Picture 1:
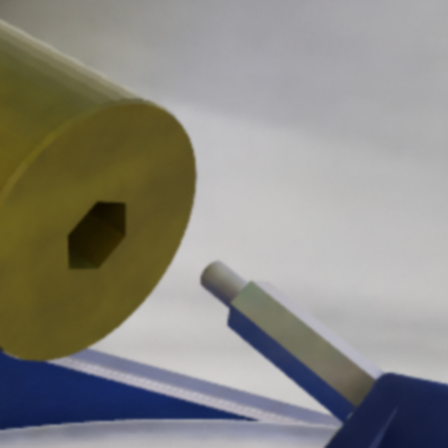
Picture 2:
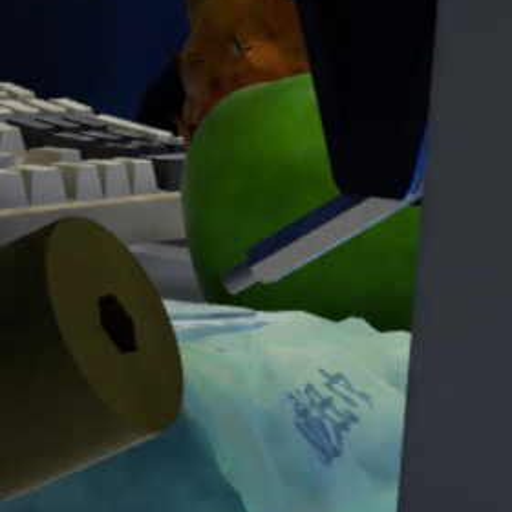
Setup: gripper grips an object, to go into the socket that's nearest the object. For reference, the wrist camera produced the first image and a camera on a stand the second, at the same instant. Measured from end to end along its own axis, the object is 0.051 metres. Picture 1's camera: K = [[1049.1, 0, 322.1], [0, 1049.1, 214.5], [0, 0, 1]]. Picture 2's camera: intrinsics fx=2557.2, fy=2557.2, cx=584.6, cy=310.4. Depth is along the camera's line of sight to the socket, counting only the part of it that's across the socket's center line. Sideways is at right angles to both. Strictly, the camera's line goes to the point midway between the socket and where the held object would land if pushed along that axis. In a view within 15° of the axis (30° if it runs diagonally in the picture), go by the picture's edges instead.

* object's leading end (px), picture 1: x=210, y=272
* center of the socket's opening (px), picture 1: x=97, y=235
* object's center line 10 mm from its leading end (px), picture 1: x=285, y=333
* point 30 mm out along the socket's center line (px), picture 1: x=332, y=385
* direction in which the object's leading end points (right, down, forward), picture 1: [-0.72, -0.52, 0.46]
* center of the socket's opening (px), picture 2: x=117, y=323
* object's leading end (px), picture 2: x=228, y=284
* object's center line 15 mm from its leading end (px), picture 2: x=324, y=228
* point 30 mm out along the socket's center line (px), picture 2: x=324, y=229
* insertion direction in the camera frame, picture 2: [-0.88, 0.38, 0.29]
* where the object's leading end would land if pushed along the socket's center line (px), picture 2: x=131, y=328
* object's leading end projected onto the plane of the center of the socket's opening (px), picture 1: x=104, y=207
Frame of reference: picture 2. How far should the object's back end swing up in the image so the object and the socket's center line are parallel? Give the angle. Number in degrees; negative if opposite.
-5
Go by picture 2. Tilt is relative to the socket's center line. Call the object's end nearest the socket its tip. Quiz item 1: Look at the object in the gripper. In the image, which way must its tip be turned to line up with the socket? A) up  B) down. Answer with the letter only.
A
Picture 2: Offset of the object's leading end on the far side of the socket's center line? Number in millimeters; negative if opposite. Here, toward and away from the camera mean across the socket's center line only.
2.9
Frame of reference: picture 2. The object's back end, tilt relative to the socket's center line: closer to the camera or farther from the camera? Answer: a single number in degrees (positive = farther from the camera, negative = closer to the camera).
-4
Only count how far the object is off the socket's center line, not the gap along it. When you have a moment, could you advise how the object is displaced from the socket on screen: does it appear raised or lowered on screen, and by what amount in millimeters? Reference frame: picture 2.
Lowered, 1.3 mm
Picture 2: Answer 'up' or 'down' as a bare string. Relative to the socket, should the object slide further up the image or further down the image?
up
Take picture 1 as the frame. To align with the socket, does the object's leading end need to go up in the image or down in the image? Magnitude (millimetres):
2.7 mm down
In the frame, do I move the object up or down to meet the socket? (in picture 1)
down
